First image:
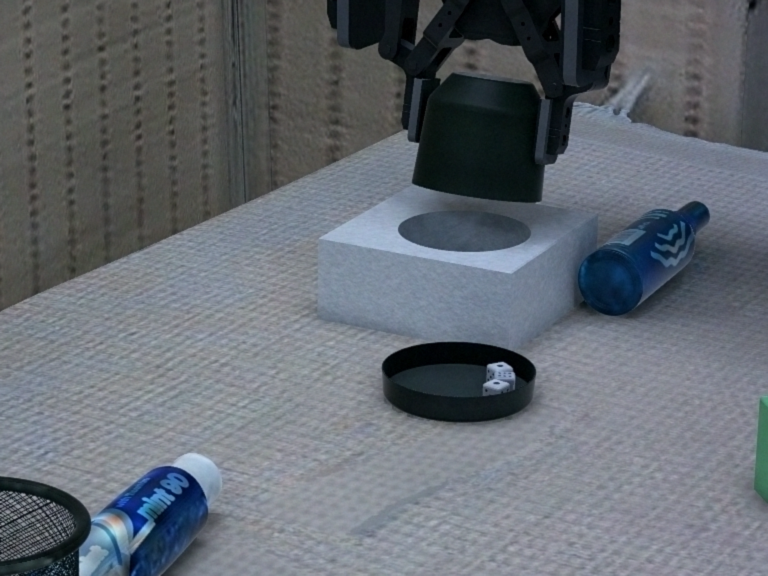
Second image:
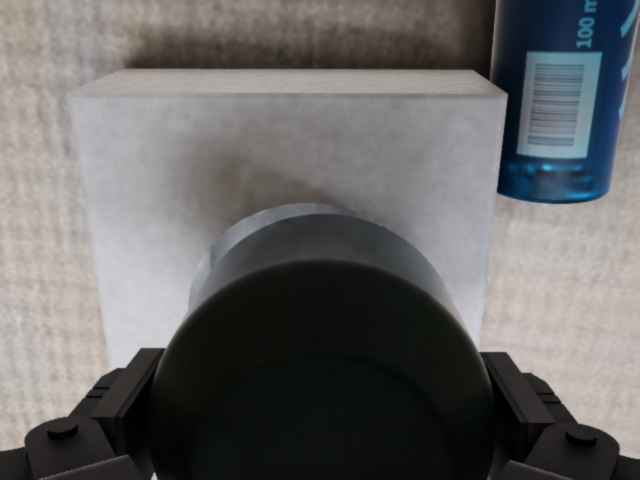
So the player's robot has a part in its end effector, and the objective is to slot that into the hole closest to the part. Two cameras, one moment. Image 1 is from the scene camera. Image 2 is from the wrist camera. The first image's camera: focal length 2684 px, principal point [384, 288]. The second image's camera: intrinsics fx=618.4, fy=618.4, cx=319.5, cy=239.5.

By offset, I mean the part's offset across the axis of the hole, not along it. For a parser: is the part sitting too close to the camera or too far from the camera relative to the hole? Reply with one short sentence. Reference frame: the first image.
It is too far from the camera.
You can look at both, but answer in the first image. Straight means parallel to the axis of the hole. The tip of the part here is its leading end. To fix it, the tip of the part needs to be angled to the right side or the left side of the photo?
It needs to be angled to the right side.
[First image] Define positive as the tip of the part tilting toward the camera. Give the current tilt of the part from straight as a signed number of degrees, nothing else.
11
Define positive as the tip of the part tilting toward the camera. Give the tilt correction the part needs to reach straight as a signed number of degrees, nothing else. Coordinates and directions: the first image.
-11
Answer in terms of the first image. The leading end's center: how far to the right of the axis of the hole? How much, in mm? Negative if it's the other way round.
6.3
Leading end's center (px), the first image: [476, 191]
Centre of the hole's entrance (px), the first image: [464, 230]
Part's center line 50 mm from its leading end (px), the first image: [488, 105]
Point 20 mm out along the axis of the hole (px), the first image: [465, 197]
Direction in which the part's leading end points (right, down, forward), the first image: [-0.14, 0.98, 0.14]
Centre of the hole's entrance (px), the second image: [309, 318]
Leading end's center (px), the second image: [323, 348]
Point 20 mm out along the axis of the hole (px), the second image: [306, 352]
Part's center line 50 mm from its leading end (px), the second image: [321, 434]
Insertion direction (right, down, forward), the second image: [0.03, -0.39, 0.92]
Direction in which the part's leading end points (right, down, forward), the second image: [0.01, -0.17, 0.99]
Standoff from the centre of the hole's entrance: 23.7 mm
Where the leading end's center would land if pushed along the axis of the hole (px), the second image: [325, 307]
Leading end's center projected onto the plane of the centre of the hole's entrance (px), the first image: [475, 230]
